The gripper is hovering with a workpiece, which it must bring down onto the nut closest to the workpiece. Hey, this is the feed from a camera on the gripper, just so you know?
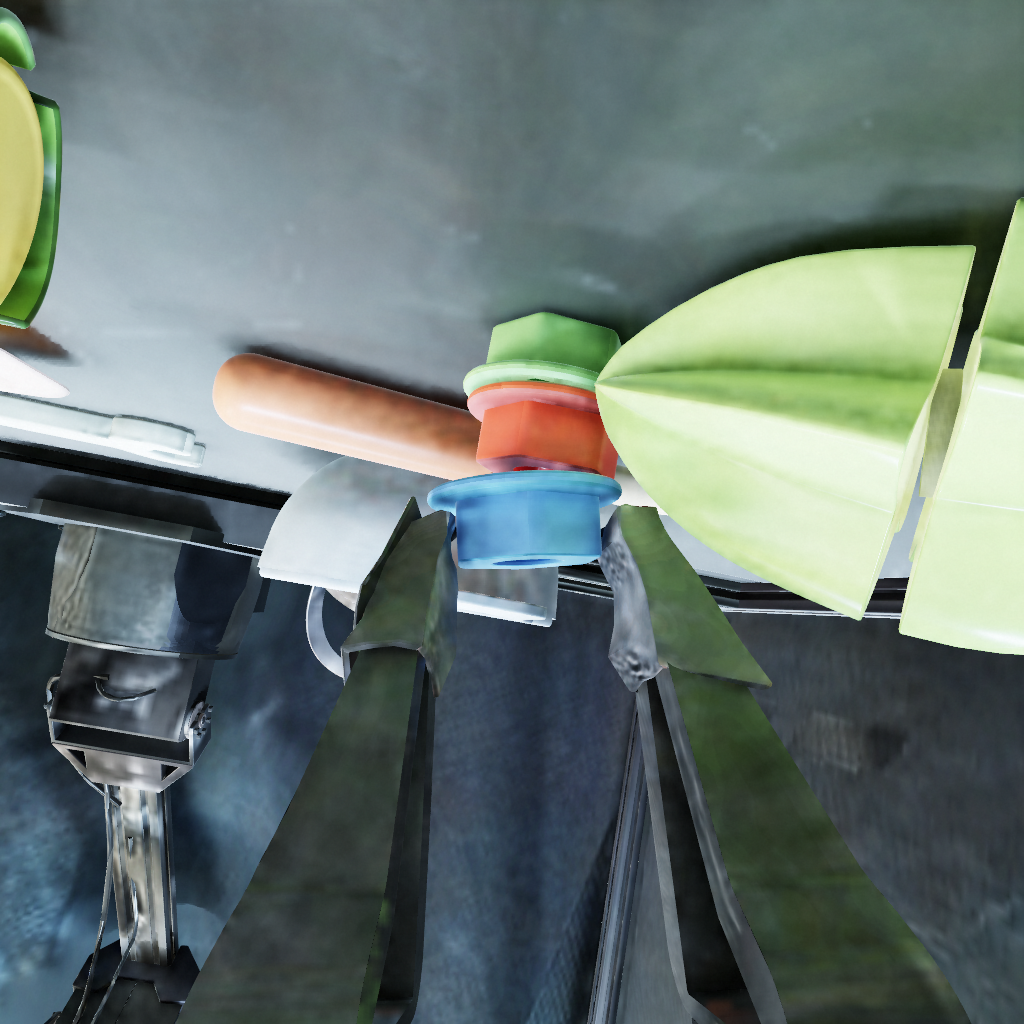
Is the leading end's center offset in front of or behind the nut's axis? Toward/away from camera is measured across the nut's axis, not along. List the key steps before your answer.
Leading end at x=524, y=490, nut at x=545, y=475
Gap along the axis ≈ 5.2 mm
Pushed straight on, it lands at x=528, y=462
Its miss has a component of 10.8 px toward the viewer
Scale that way ≈ 1.16 px/mm
Offset = 10.8 / 1.16 = 9.3 mm
Answer: in front
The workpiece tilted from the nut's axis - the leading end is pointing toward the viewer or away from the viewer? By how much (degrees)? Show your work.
If it were straight, the workpiece would be seen about 79° from end-on
It's seen about 79° from end-on
Its rear end leans 79 - 79 = 0°
Answer: 0°
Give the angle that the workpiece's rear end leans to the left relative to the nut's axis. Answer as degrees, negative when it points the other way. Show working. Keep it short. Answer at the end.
Leading end at x=524, y=490
10 mm back along its center line: x=526, y=545
If it were straight, that would be at x=514, y=544
The difference has a component of 11.8 px to the right
At about 5.65 px/mm, that's 11.8 / 5.65 = 2.1 mm
Its rear end leans asin(2.1 / 10) = 12° that way, so its leading end points to the left
Answer: -12
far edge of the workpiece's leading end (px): x=522, y=506
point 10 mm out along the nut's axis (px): x=536, y=526
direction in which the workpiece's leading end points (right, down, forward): [-0.04, -0.99, 0.16]
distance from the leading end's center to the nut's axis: 9.9 mm
